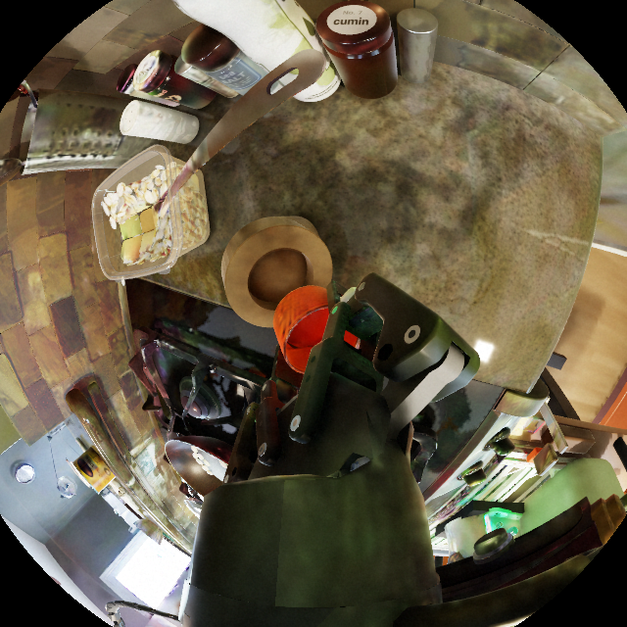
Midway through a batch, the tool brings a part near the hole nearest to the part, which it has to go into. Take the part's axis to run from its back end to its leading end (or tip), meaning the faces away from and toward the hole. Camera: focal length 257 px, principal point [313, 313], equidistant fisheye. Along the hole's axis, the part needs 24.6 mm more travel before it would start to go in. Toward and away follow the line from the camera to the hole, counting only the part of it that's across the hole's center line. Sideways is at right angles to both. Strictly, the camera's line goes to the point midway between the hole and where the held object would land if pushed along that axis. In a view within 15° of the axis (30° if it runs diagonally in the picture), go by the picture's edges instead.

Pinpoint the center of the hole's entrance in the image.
[281, 280]

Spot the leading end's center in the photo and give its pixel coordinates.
[306, 316]

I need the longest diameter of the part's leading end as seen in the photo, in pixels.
68

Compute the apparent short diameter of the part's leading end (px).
55

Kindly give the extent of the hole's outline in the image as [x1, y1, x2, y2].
[247, 248, 313, 310]

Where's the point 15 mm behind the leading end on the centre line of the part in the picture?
[313, 327]

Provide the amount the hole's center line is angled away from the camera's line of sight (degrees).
31

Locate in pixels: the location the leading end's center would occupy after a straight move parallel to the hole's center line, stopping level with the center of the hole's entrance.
[294, 299]

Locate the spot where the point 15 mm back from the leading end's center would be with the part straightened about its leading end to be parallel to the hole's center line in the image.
[314, 328]

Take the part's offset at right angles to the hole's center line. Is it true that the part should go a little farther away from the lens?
No

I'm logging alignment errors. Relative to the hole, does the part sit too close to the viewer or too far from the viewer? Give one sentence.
It sits too far from the viewer.

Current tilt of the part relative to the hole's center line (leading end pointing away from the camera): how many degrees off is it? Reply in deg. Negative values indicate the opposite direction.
4
